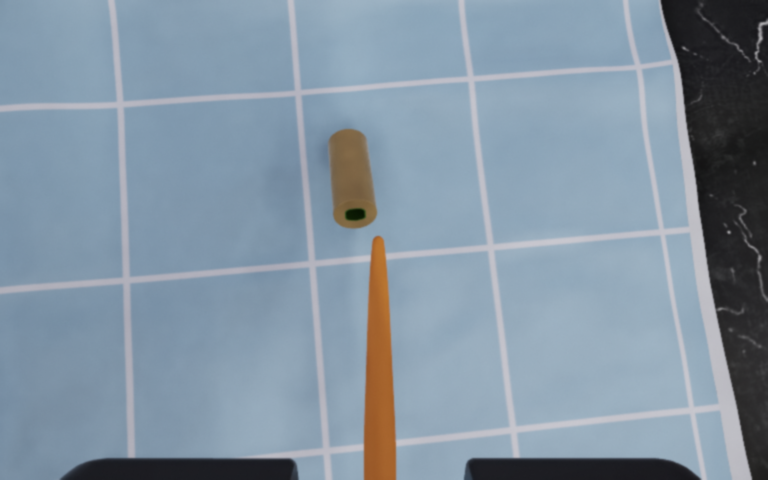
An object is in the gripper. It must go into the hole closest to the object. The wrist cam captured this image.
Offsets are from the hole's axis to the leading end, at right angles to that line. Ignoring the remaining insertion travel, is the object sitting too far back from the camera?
Yes.
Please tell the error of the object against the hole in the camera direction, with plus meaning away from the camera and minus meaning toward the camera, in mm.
+6.0 mm
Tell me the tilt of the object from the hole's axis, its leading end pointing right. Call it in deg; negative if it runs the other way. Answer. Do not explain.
+6
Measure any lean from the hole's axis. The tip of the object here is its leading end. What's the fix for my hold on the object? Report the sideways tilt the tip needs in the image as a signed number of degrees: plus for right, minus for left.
-6°
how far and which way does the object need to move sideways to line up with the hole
7.3 mm left
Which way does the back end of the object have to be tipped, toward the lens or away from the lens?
Toward the lens
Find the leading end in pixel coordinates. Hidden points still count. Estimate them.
(378, 236)
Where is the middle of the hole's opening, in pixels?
(355, 214)
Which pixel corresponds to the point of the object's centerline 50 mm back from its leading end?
(379, 366)
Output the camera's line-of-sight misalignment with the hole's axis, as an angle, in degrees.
50°
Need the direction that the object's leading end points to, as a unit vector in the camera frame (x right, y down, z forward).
[-0.01, -0.83, 0.56]
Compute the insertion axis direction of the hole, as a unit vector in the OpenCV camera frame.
[-0.11, -0.78, 0.61]
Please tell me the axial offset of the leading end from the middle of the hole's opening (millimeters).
6.6 mm
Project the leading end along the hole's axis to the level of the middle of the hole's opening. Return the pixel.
(376, 222)
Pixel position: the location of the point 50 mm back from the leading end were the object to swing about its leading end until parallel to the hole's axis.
(395, 361)
